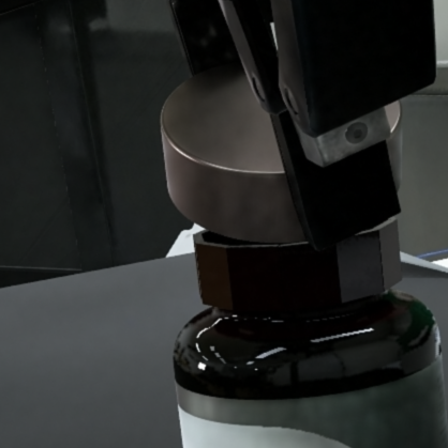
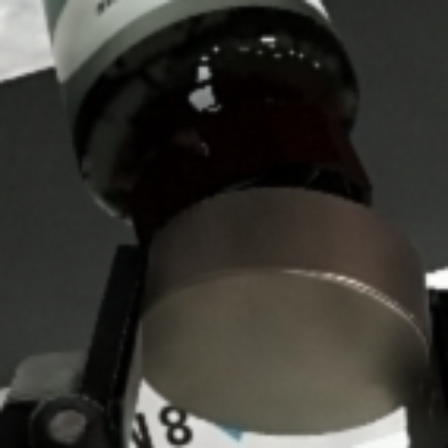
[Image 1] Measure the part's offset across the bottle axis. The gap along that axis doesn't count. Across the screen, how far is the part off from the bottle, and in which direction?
1.0 mm to the left
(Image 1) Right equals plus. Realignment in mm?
1.0 mm
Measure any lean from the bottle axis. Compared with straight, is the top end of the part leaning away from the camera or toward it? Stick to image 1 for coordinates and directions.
Toward
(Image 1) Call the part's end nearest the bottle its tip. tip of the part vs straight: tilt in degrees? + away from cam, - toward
+25°
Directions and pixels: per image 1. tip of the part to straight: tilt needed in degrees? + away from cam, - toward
-25°
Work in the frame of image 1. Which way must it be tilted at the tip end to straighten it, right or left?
right
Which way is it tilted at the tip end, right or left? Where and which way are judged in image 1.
left
